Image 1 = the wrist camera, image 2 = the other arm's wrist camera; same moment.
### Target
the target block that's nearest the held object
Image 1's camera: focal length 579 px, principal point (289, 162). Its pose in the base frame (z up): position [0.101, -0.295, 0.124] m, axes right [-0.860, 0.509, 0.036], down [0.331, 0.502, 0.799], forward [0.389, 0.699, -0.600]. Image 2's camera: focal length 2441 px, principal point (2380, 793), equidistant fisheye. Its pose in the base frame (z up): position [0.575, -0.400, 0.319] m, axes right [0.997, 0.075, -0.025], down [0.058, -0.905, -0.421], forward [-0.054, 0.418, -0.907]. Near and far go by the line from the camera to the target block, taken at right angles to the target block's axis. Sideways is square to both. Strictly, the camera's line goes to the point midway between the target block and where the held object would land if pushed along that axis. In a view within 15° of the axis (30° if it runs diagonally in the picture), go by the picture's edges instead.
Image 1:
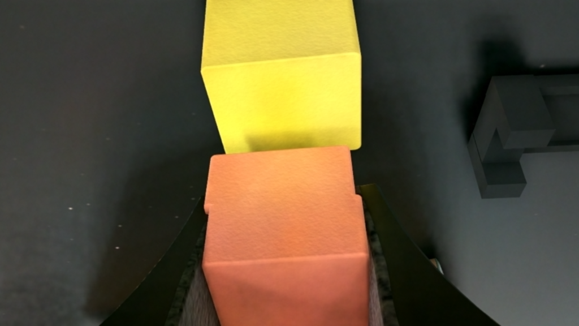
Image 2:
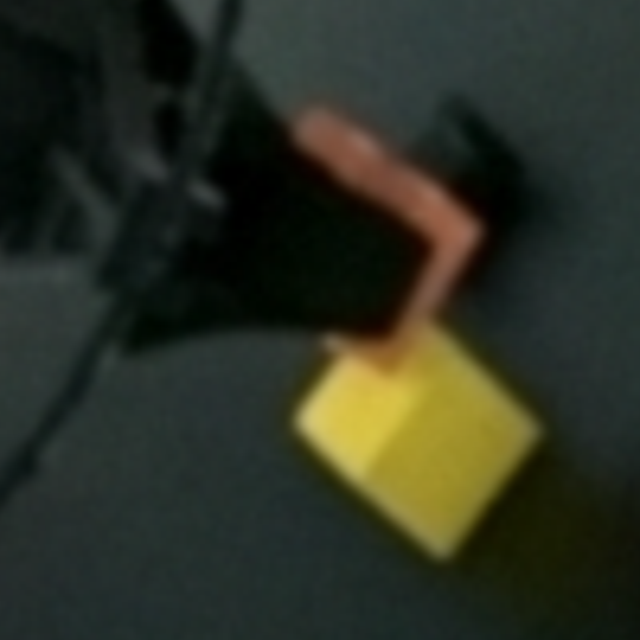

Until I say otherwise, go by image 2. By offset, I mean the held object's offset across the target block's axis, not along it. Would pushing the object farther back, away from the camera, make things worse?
No
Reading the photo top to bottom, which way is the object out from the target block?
Toward the top
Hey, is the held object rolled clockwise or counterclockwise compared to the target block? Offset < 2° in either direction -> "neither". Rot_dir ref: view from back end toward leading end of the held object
neither
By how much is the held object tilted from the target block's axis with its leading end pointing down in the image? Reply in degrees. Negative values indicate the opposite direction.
-10.6
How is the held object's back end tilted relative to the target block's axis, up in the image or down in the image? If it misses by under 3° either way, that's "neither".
Down
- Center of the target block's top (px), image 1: (287, 112)
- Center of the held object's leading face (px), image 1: (286, 199)
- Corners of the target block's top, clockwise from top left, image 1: (198, 67), (362, 51), (361, 150), (227, 162)
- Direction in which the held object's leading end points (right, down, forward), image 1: [0.00, -0.68, 0.74]
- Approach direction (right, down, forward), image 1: [-0.04, -0.80, 0.60]
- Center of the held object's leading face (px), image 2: (406, 277)
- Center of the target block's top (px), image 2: (374, 383)
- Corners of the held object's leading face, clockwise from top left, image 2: (421, 178), (483, 227), (392, 382), (333, 326)
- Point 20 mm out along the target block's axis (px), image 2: (316, 328)
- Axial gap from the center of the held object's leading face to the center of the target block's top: 11.7 mm
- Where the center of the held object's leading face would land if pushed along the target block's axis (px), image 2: (438, 310)
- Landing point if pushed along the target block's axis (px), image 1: (285, 163)
